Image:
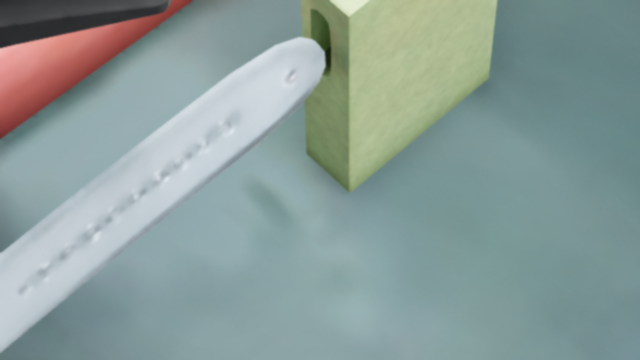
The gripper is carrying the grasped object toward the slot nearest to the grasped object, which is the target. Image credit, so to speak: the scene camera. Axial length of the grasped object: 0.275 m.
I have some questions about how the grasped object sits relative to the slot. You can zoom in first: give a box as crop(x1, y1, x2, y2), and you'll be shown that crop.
crop(60, 0, 420, 360)
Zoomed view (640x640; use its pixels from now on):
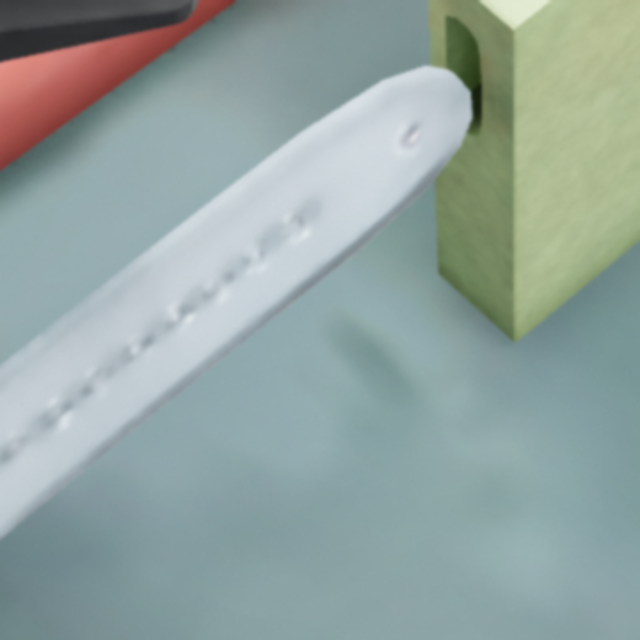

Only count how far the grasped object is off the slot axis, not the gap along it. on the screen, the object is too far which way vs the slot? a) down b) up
a

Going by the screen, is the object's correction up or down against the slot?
The correction is up on the screen.

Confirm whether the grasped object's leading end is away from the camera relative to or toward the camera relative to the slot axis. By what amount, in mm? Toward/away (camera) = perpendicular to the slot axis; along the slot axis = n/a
toward, 3 mm

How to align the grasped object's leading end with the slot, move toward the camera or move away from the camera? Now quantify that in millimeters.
away, 3 mm

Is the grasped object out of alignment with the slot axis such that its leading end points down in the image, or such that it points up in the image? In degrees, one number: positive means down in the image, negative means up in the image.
0

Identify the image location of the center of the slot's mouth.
(464, 78)

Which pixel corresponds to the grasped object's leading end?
(465, 89)

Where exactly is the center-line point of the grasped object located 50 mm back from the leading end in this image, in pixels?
(175, 313)

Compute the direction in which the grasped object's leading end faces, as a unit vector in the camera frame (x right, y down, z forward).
[0.73, -0.59, 0.35]

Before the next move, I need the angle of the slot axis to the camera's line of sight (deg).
67°

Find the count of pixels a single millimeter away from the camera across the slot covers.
2.9

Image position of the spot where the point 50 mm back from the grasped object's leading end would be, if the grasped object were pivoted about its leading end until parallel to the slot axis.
(176, 316)

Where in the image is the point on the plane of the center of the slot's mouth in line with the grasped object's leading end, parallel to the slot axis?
(477, 80)

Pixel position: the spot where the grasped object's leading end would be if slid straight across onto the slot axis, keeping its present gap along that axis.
(452, 87)
